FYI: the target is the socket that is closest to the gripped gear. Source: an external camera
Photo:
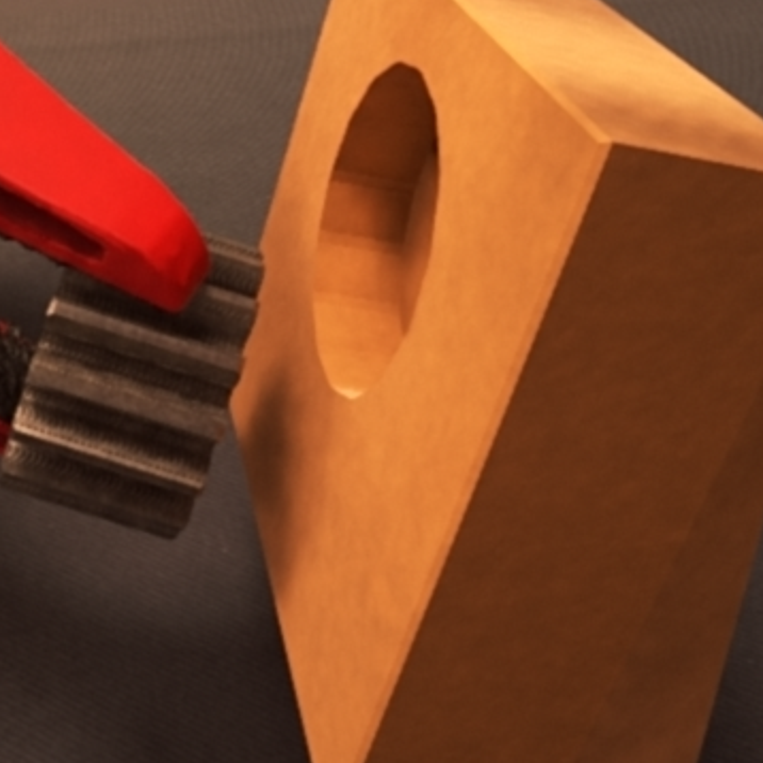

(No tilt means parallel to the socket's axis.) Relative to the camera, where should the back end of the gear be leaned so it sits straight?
Toward the camera

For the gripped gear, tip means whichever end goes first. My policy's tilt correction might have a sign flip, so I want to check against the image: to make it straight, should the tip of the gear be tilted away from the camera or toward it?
The tip should be tilted away from the camera.

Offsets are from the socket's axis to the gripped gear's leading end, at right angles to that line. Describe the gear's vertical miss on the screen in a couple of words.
Too far down

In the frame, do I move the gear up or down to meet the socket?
up

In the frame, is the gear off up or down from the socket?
down

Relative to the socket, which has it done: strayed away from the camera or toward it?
away

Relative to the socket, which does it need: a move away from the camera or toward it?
toward

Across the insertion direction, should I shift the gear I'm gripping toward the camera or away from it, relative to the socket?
I should shift it toward the camera.

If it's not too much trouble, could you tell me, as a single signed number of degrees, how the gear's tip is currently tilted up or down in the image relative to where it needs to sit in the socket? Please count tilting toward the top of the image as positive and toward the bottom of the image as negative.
-9°
